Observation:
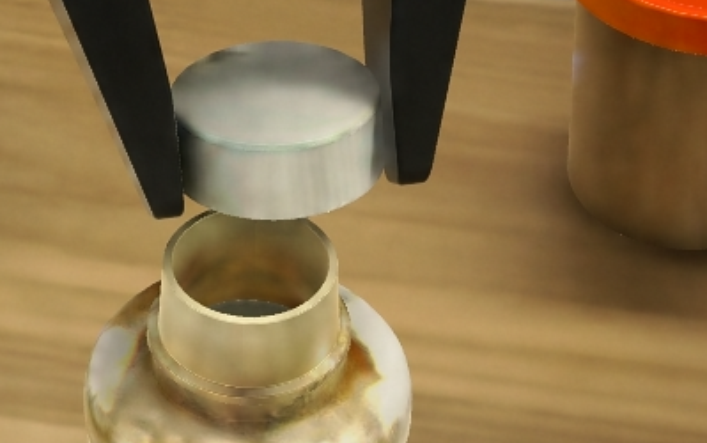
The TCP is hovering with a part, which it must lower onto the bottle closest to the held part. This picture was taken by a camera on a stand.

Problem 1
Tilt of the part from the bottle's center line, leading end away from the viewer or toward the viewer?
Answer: toward
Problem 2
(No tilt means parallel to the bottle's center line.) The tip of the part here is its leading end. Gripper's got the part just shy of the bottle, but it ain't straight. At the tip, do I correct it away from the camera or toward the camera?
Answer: Away
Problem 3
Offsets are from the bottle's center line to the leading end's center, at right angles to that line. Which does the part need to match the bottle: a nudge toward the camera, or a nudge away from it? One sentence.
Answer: It needs a nudge toward the camera.
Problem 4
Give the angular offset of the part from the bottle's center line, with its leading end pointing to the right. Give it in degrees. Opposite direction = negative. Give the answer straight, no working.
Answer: 2.8
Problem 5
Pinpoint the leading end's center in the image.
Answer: (276, 163)
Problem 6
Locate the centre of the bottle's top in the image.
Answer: (250, 261)
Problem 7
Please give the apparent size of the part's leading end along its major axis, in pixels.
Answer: 217 px
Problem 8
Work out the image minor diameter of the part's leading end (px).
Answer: 116 px
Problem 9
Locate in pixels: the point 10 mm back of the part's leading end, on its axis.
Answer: (274, 95)
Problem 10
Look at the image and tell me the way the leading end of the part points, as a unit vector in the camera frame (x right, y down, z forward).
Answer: [0.07, 0.83, 0.55]
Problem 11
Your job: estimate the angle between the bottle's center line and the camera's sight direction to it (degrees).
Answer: 46.3°
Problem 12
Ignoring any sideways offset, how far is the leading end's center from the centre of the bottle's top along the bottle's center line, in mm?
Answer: 4 mm
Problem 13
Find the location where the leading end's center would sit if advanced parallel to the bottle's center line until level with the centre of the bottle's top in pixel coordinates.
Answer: (275, 185)
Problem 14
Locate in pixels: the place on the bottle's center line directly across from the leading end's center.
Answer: (250, 239)
